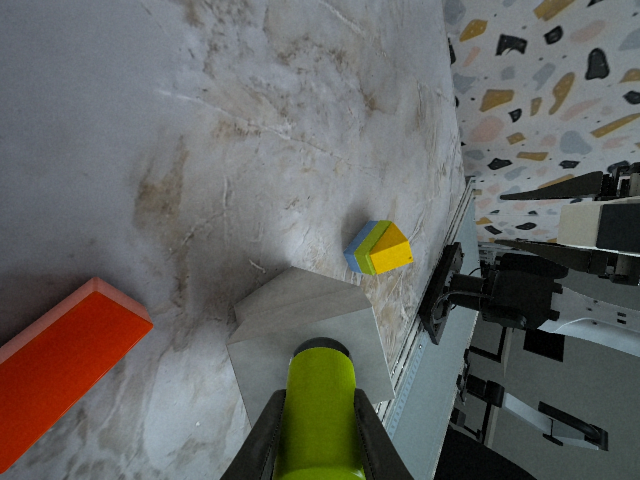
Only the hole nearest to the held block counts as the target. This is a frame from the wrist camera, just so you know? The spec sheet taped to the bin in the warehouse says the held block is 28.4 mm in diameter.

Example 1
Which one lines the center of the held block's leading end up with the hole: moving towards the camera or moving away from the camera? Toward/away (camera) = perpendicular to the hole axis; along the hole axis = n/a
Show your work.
Leading end at (321, 368), hole at (321, 368)
Gap along the axis ≈ 11.1 mm
Pushed straight in, it lands at (321, 354)
Its miss has a component of 14.0 px towards the camera
Scale that way ≈ 1.96 px/mm
Offset = 14.0 / 1.96 = 7.1 mm
Final answer: Away

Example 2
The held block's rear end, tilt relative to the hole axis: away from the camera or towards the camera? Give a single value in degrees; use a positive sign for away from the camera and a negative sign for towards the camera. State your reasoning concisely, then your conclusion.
If it were straight, the held block would be seen about 34° from end-on
It's seen about 54° from end-on
Its rear end leans 54 - 34 = 20° away from the camera, so its leading end points towards the camera
Final answer: 20

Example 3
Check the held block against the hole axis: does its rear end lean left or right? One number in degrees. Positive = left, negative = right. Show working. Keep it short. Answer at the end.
Leading end at (321, 368)
30 mm back along its center line: (320, 457)
If it were straight, that would be at (322, 431)
The difference has a component of 2.2 px left
At about 3.2 px/mm, that's 2.2 / 3.2 = 0.7 mm
Its rear end leans asin(0.7 / 30) = 1° that way, so its leading end points right
Final answer: 1
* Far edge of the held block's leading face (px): (321, 389)
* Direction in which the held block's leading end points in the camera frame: [0.01, -0.41, 0.91]
